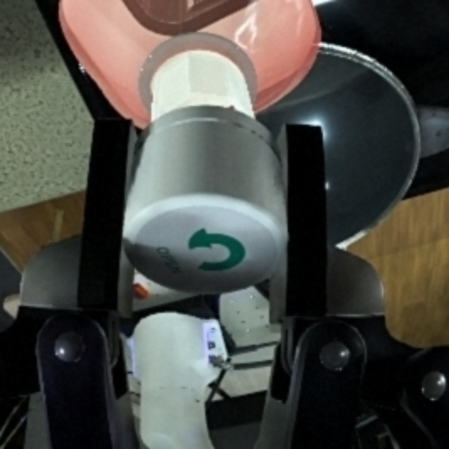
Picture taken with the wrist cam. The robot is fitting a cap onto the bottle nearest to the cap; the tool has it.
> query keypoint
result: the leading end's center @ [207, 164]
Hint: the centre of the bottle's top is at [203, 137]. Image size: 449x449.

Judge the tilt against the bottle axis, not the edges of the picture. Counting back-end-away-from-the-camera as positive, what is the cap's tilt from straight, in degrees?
3.8 degrees
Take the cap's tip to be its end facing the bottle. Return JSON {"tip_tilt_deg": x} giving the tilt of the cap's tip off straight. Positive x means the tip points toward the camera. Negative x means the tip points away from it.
{"tip_tilt_deg": 3.8}
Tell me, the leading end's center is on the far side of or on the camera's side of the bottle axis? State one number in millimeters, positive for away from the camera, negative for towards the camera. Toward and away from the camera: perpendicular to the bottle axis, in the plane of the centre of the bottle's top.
-4
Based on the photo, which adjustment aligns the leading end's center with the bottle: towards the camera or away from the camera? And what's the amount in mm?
Away, 4 mm
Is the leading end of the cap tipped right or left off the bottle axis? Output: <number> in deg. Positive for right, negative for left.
4.5
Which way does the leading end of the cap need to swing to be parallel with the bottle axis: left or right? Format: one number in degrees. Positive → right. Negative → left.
-4.5
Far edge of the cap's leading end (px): [211, 213]
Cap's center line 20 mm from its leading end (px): [205, 240]
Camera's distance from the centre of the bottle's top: 11.6 cm
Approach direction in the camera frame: [-0.08, -0.65, 0.75]
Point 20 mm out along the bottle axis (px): [208, 195]
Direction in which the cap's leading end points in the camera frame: [0.00, -0.71, 0.71]
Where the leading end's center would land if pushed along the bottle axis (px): [203, 124]
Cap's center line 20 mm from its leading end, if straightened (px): [213, 235]
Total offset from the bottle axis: 4 mm
